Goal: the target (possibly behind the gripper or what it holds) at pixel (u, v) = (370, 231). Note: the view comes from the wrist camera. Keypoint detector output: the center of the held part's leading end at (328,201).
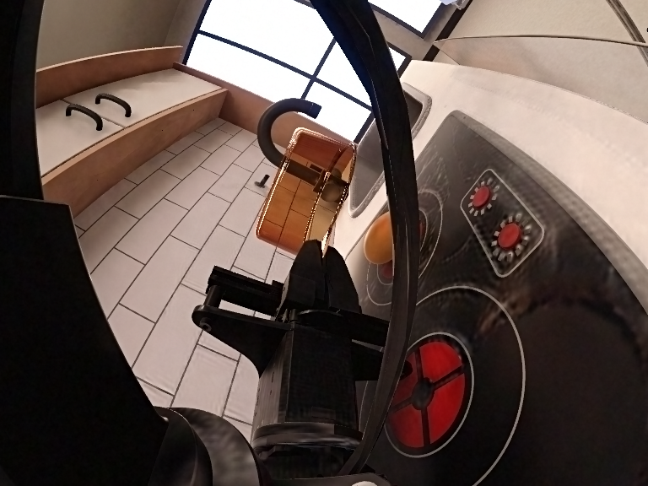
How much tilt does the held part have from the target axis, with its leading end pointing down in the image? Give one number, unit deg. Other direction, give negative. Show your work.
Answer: Leading end at (328,201)
30 mm back along its center line: (286,185)
If it were straight, that would be at (287,181)
The difference has a component of 3.8 px down in the image
At about 1.52 px/mm, that's 3.8 / 1.52 = 2.5 mm
Its tail end leans asin(2.5 / 30) = 5° that way, so its leading end points up in the image
Answer: -5
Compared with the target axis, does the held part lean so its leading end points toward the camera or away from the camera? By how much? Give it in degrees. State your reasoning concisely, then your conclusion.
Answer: If it were straight, the held part would be seen about 81° from end-on
It's seen about 79° from end-on
Its tail end leans 81 - 79 = 2° toward the camera, so its leading end points away from the camera
Answer: away, 2 degrees
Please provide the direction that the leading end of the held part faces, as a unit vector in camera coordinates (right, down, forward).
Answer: [0.91, 0.34, 0.23]
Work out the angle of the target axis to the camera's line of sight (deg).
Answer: 71 degrees
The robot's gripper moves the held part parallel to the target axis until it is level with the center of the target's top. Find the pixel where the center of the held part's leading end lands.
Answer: (373,225)
